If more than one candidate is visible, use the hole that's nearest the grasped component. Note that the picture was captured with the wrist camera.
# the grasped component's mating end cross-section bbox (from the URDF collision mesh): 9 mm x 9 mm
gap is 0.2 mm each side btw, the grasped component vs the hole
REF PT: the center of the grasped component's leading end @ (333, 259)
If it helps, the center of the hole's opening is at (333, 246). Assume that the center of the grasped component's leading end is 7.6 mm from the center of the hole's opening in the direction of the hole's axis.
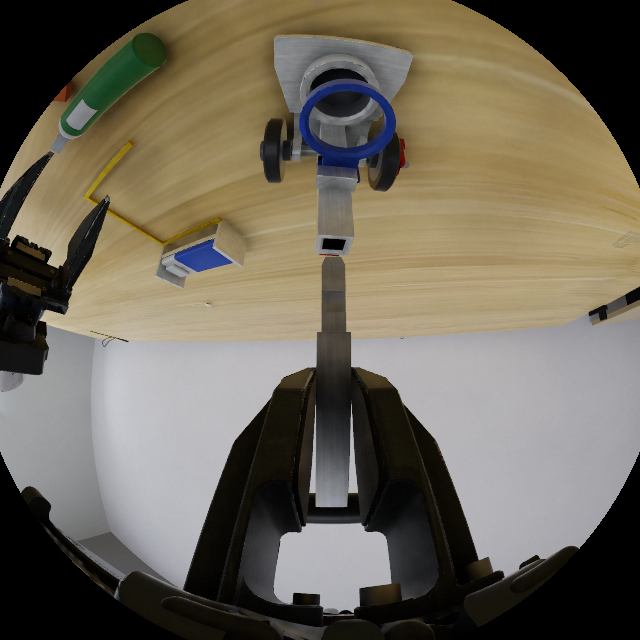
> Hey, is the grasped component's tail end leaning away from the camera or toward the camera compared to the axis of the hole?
away
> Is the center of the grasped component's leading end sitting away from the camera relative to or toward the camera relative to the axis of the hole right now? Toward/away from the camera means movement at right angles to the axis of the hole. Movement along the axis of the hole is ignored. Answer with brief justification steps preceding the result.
Leading end at (333, 259), hole at (333, 246)
Gap along the axis ≈ 7.6 mm
Pushed straight in, it lands at (332, 243)
Its miss has a component of 2.2 px toward the camera
Scale that way ≈ 1.25 px/mm
Offset = 2.2 / 1.25 = 1.8 mm
=> toward
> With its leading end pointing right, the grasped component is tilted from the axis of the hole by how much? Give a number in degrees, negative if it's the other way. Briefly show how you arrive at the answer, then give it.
Leading end at (333, 259)
50 mm back along its center line: (333, 387)
If it were straight, that would be at (332, 387)
The difference has a component of 0.8 px right
At about 2.78 px/mm, that's 0.8 / 2.78 = 0.3 mm
Its tail end leans asin(0.3 / 50) = 0° that way
=> 0
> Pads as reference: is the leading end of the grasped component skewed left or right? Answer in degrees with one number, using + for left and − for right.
0
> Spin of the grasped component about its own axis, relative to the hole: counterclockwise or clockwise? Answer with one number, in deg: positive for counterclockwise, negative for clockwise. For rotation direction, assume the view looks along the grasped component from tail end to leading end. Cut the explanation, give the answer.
7
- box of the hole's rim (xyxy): [320, 238, 347, 252]
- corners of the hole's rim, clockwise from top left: (322, 238), (347, 240), (343, 252), (320, 251)
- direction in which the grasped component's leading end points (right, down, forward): [0.01, -0.98, 0.20]
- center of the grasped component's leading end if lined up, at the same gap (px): (333, 261)
